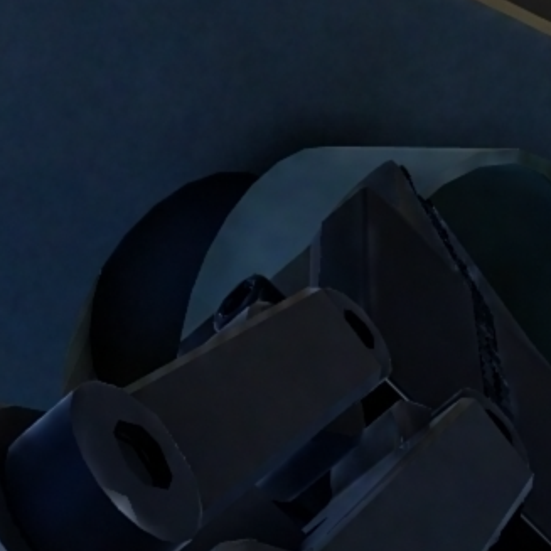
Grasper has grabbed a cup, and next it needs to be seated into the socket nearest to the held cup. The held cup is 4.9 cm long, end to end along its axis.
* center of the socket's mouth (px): (185, 335)
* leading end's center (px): (279, 299)
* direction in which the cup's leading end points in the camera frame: [-0.35, 0.09, 0.93]
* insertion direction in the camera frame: [-0.01, 0.01, 1.00]
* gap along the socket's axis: 1.13 cm
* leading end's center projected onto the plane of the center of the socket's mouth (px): (281, 275)

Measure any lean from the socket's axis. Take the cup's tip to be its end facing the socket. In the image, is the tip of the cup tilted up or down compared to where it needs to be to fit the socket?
down

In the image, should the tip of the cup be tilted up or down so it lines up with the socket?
up

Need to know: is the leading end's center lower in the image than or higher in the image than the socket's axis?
higher

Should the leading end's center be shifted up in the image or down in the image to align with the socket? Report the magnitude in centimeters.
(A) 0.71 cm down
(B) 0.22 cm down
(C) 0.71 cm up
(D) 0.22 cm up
A

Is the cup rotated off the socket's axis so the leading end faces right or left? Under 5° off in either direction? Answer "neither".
left

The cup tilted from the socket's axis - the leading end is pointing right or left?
left
